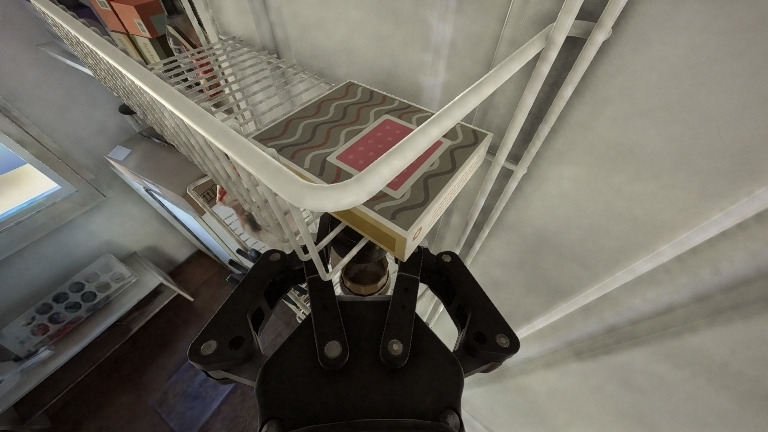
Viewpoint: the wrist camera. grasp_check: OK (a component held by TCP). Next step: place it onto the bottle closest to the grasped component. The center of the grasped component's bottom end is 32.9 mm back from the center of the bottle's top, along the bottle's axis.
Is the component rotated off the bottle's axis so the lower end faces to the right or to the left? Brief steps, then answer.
Lower end at [361, 236]
10 mm back along its center line: [362, 228]
If it were straight, that would be at [361, 228]
The difference has a component of 1.1 px to the right
At about 1.47 px/mm, that's 1.1 / 1.47 = 0.7 mm
Its tail end leans asin(0.7 / 10) = 4° that way, so its lower end points to the left
Answer: Left
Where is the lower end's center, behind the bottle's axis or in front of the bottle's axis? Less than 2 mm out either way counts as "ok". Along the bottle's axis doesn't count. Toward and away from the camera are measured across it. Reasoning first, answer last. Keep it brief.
Lower end at [361, 236], bottle at [364, 264]
Gap along the axis ≈ 32.9 mm
Pushed straight on, it lands at [363, 258]
Its miss has a component of 5.6 px away from the viewer
Scale that way ≈ 1.1 px/mm
Offset = 5.6 / 1.1 = 5.1 mm
Answer: Behind
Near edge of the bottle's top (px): [366, 287]
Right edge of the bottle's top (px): [388, 262]
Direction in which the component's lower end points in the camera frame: [-0.10, 0.61, 0.78]
